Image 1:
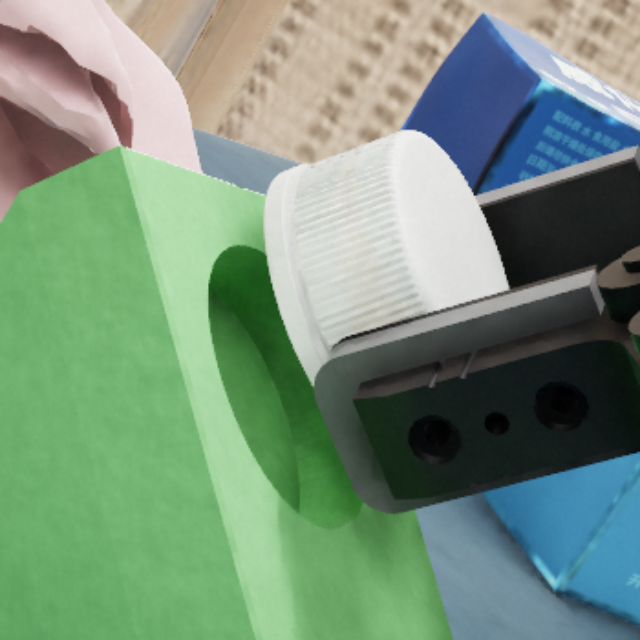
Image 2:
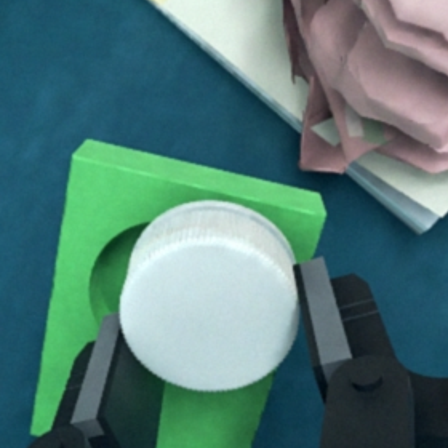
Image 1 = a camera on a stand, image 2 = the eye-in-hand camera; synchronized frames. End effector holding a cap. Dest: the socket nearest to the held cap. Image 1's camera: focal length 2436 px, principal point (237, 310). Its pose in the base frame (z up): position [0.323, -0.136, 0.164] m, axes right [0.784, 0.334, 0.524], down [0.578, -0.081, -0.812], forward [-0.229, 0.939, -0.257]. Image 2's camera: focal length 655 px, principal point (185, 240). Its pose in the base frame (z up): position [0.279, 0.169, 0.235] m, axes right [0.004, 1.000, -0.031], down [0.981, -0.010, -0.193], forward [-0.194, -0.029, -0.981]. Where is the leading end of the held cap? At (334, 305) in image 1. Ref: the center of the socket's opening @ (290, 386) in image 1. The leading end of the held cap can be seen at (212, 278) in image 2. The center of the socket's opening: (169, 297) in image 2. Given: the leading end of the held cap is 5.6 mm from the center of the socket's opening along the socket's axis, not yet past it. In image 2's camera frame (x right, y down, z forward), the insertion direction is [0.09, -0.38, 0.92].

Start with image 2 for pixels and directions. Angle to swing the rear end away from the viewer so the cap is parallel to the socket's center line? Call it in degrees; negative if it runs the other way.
-2
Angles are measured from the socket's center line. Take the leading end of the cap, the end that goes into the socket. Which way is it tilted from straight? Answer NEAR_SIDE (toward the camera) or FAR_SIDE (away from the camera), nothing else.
NEAR_SIDE
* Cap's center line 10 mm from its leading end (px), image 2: (210, 300)
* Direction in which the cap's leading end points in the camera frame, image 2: [0.08, -0.42, 0.91]
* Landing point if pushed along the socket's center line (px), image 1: (297, 320)
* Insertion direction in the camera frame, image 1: [-0.85, 0.35, 0.40]
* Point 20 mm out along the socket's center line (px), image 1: (426, 331)
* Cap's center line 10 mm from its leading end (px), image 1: (401, 281)
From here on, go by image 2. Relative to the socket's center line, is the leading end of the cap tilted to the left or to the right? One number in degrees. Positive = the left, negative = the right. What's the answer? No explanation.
+1
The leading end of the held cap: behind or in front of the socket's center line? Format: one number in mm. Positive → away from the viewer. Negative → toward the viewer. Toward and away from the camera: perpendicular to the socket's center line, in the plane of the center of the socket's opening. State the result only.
-10
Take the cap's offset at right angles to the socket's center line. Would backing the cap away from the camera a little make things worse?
No
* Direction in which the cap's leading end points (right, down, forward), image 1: [-0.86, 0.32, 0.39]
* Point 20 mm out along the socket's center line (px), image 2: (158, 340)
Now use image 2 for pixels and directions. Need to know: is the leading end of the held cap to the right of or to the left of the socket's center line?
Right
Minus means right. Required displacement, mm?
9 mm
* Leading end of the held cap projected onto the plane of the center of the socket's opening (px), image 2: (213, 267)
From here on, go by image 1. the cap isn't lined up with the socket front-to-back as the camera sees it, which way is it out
back, away from the camera
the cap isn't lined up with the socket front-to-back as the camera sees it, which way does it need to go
forward, toward the camera
